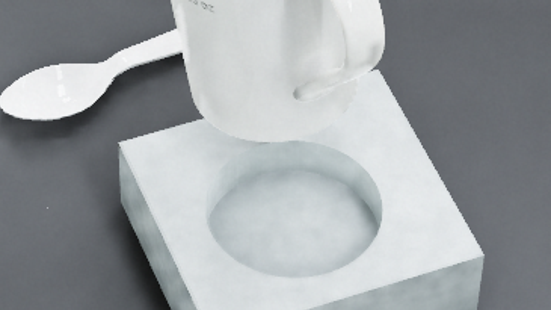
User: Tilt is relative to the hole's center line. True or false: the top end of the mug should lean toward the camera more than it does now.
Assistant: True

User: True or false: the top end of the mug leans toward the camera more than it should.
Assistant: False

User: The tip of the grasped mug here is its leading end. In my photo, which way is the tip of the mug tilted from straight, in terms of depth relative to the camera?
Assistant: Toward the camera

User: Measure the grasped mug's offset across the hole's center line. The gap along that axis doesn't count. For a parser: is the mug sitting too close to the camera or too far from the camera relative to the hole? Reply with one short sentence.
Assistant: It is too far from the camera.

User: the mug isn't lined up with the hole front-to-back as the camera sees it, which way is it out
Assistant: back, away from the camera

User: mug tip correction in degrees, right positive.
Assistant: -4

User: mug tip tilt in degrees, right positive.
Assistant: 4

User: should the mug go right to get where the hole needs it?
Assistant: yes
